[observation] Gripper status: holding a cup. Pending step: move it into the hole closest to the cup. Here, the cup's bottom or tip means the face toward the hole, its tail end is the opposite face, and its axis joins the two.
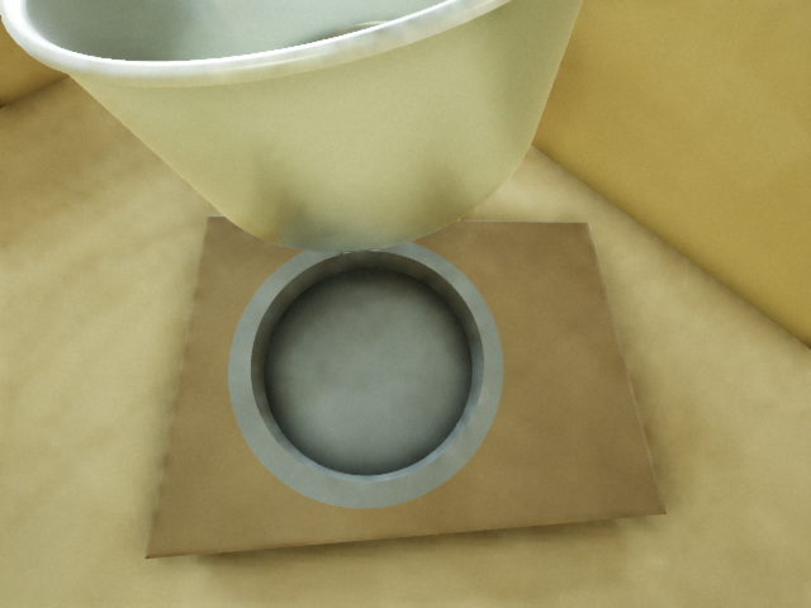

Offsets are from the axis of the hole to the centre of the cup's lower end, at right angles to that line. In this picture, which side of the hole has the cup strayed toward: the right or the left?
It has strayed toward the left.
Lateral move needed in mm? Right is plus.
1.0 mm
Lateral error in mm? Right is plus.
-1.0 mm
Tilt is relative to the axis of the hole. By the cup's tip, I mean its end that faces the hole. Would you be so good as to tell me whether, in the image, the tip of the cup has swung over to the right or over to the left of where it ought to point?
It has swung 12° over to the right.
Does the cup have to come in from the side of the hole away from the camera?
Yes
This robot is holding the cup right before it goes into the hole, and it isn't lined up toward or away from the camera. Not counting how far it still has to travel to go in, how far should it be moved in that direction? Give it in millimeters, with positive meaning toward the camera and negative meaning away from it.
+30.4 mm
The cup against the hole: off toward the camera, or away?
away
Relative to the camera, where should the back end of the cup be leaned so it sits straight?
Toward the camera
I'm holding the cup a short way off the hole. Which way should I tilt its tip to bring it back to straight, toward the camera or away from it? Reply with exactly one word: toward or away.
away
